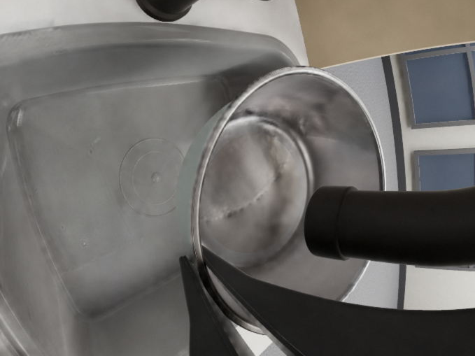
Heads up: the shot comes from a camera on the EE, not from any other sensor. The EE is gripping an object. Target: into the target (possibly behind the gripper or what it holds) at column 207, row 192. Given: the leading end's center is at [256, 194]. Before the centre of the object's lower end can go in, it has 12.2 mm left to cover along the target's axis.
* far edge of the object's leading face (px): [309, 199]
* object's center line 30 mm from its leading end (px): [294, 201]
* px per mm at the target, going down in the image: 1.9
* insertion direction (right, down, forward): [-0.77, 0.04, 0.64]
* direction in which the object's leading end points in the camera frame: [-0.63, 0.00, 0.77]
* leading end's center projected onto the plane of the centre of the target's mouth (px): [240, 193]

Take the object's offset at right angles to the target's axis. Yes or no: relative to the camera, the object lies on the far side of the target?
Yes

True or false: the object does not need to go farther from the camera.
True

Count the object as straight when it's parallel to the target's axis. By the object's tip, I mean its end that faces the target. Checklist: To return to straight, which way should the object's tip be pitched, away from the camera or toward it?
The tip should be pitched 10° toward the camera.

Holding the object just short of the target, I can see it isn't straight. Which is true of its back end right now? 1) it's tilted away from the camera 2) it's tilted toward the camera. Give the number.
2

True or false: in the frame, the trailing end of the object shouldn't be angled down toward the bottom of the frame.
True

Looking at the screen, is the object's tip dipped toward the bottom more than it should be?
No
